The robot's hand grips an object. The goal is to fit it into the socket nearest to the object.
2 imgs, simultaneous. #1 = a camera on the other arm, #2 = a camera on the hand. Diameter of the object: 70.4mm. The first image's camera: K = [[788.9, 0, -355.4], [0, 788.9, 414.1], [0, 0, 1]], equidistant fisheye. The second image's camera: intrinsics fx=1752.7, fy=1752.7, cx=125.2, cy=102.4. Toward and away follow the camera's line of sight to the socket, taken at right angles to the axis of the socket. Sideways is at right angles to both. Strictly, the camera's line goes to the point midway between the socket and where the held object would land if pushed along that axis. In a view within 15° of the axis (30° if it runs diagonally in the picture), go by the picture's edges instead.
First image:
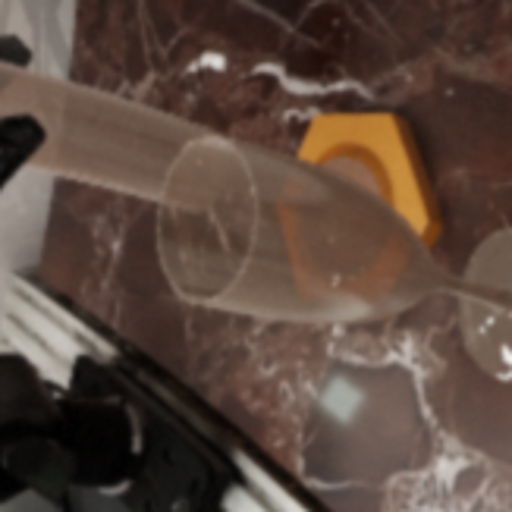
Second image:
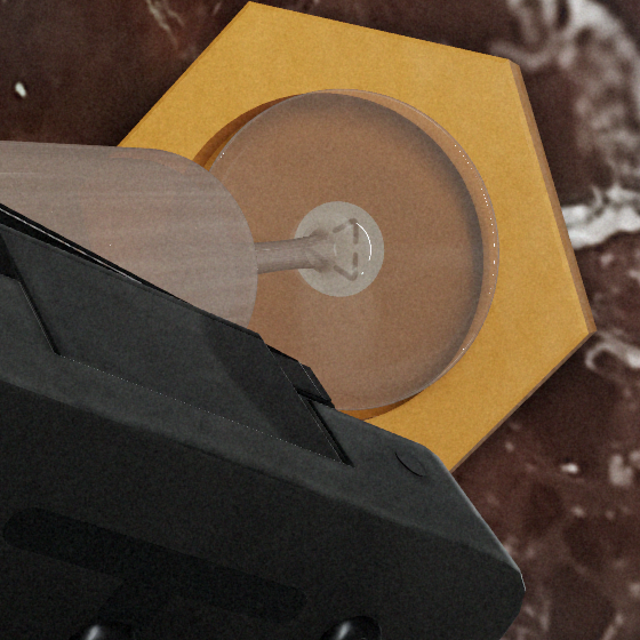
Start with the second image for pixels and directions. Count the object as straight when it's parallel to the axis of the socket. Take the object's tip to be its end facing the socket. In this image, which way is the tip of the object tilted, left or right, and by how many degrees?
Right, 4 degrees
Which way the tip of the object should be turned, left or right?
It should be turned to the left.
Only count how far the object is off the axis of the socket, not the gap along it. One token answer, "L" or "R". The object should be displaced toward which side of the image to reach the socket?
L
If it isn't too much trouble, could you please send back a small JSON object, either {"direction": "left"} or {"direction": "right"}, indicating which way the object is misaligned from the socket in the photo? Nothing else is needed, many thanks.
{"direction": "right"}
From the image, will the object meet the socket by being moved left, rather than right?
Yes
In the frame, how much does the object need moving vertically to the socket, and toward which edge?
2 mm, toward the bottom edge
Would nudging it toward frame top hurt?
Yes
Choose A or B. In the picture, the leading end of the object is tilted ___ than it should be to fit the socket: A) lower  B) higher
B
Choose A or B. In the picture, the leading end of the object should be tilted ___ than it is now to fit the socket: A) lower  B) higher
A
